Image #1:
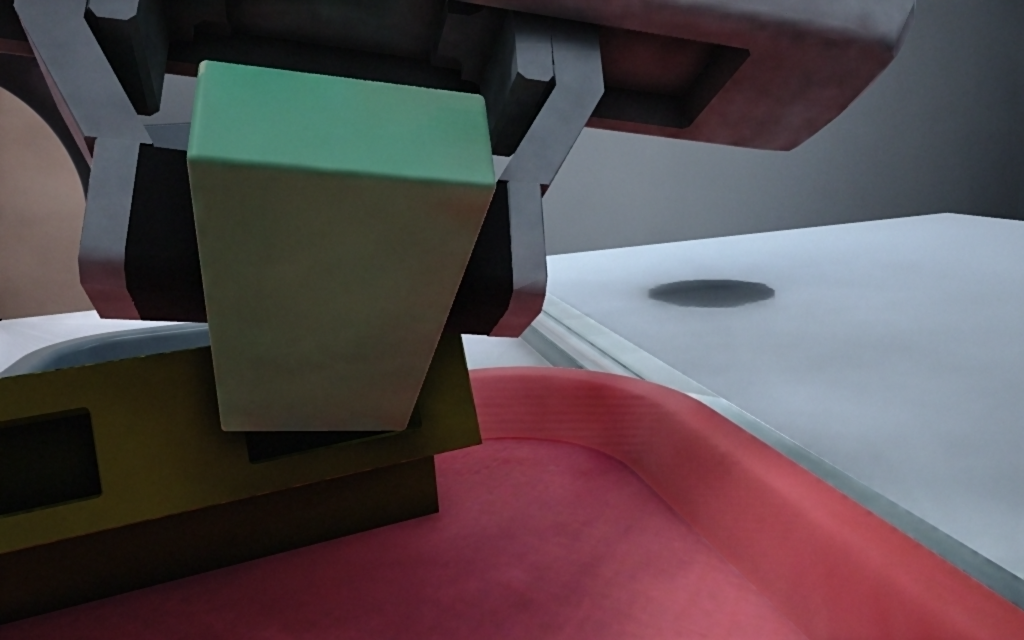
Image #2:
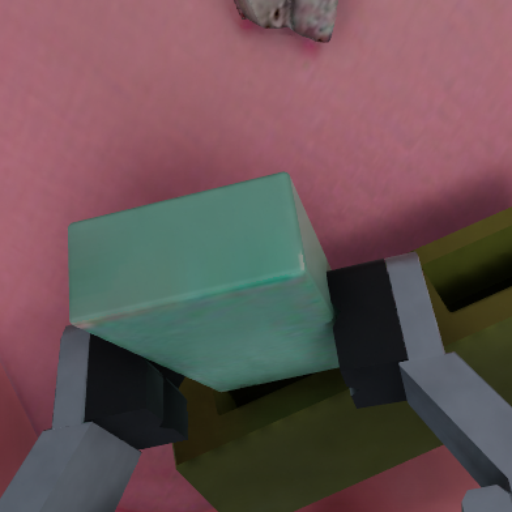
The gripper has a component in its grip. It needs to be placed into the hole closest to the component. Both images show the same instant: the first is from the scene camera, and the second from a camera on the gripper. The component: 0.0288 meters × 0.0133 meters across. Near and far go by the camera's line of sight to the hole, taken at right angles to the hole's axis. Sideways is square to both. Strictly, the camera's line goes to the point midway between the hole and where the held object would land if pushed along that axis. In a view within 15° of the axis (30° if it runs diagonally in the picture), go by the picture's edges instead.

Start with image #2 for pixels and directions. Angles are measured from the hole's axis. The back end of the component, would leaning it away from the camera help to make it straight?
Yes
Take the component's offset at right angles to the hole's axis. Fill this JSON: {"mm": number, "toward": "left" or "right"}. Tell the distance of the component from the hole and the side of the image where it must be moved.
{"mm": 2.6, "toward": "left"}
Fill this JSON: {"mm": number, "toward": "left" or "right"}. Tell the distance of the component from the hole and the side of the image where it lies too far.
{"mm": 2.6, "toward": "right"}
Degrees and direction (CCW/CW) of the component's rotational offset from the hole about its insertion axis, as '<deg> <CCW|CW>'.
12 CW
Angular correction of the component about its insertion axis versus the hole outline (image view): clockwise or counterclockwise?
counterclockwise
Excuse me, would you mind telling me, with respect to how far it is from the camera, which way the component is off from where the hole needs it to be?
Too near the camera
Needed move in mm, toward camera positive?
-2.6 mm
